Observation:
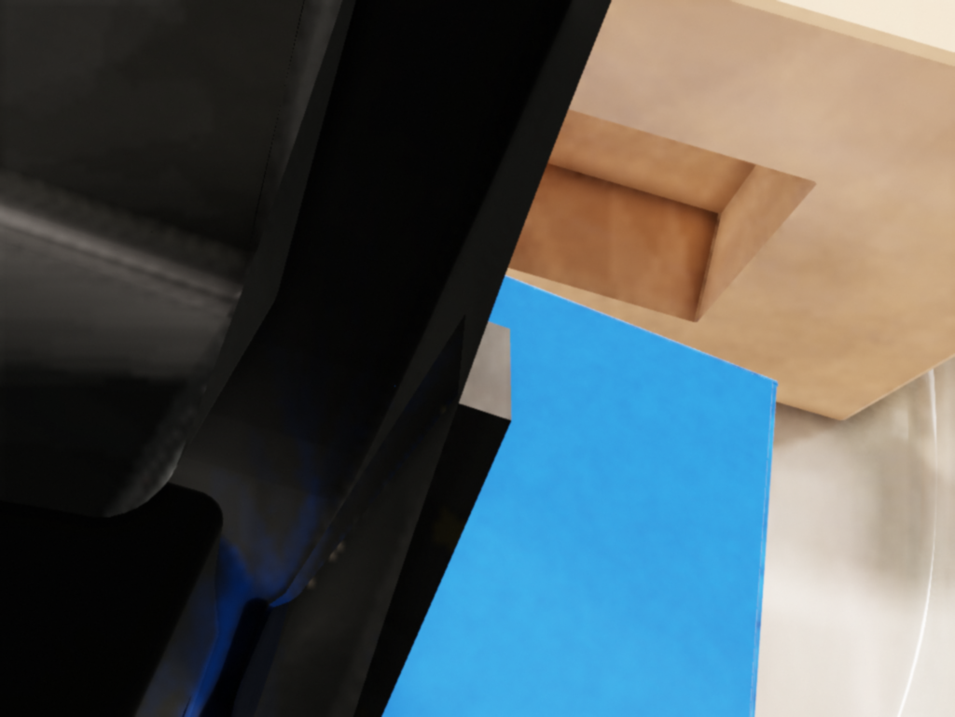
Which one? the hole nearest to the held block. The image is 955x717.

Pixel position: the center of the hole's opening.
(574, 213)
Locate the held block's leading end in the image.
(521, 393)
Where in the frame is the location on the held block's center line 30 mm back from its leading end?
(472, 629)
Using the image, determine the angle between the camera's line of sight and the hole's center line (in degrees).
63°
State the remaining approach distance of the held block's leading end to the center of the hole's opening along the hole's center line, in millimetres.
23 mm
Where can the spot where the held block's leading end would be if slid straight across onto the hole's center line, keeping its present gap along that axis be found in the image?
(528, 383)
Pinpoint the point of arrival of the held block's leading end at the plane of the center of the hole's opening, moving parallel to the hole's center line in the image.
(566, 227)
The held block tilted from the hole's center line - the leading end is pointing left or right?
Left
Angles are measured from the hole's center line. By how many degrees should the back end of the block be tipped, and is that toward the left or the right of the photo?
3°, toward the left.
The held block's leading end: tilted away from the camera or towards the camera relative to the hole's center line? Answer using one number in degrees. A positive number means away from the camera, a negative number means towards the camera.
12
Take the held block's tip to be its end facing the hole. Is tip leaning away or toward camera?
away
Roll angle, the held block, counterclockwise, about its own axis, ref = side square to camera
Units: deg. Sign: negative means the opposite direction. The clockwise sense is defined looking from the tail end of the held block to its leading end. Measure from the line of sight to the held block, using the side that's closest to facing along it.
-17
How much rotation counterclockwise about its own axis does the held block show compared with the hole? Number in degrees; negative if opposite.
-12
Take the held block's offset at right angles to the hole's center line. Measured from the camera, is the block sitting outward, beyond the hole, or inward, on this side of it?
Outward
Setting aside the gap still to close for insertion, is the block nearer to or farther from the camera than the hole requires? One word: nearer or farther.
farther
